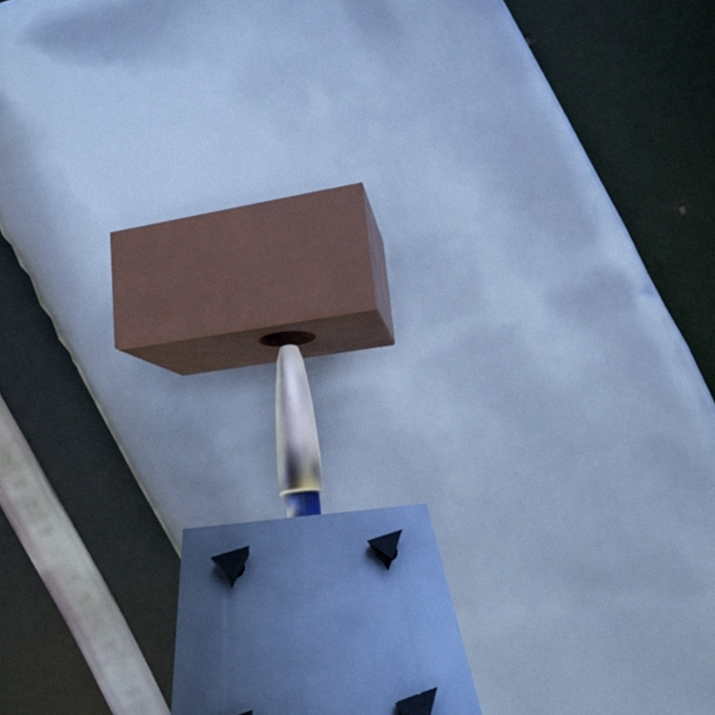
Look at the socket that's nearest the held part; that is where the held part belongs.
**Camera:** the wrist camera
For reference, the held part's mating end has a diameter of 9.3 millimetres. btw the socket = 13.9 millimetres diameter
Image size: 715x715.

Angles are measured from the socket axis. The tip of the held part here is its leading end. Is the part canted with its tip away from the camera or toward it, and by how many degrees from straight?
Tip away from the camera, 8°
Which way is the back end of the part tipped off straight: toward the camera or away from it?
The back end is tipped toward the camera.
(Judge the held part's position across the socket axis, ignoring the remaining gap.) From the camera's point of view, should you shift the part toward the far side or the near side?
The near side
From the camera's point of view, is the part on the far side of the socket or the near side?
The far side
